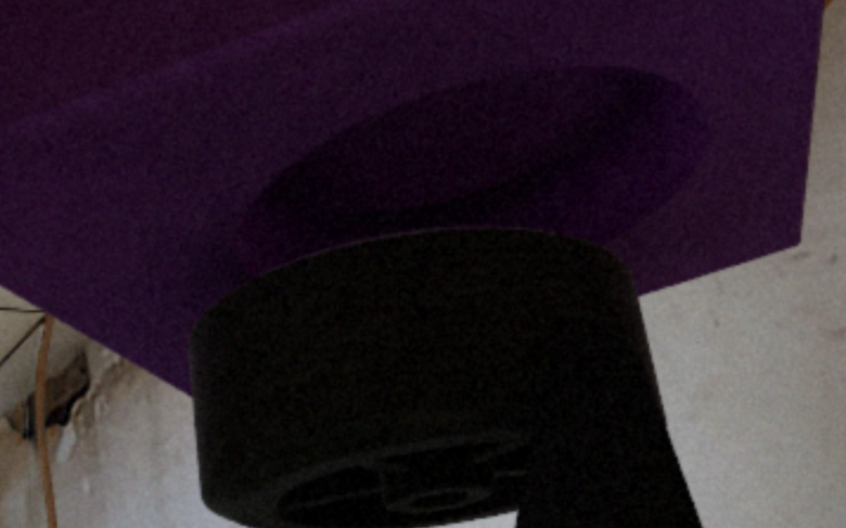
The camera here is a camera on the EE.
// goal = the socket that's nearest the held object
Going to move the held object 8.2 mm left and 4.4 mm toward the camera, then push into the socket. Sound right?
Not yet. That move goes the wrong way. Tilt the held object's rear end 5.6° right, pivoting on its leading end. Shift the held object 8.2 mm right and 4.4 mm toward the camera. Then slide it straight in.
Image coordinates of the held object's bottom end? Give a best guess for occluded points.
(408, 298)
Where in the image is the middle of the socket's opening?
(475, 205)
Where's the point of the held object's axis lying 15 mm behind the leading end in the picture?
(433, 455)
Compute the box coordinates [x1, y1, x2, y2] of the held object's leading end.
[204, 209, 609, 366]
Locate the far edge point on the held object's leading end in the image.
(431, 357)
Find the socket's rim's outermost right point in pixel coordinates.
(709, 139)
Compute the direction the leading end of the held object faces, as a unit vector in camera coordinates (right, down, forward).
[-0.14, -0.92, 0.37]
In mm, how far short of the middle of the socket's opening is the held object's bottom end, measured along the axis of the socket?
5.3 mm
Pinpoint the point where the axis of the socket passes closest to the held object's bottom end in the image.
(491, 257)
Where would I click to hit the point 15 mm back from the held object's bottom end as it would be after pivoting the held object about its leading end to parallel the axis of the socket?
(449, 451)
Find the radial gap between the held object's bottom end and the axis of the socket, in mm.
9.3 mm
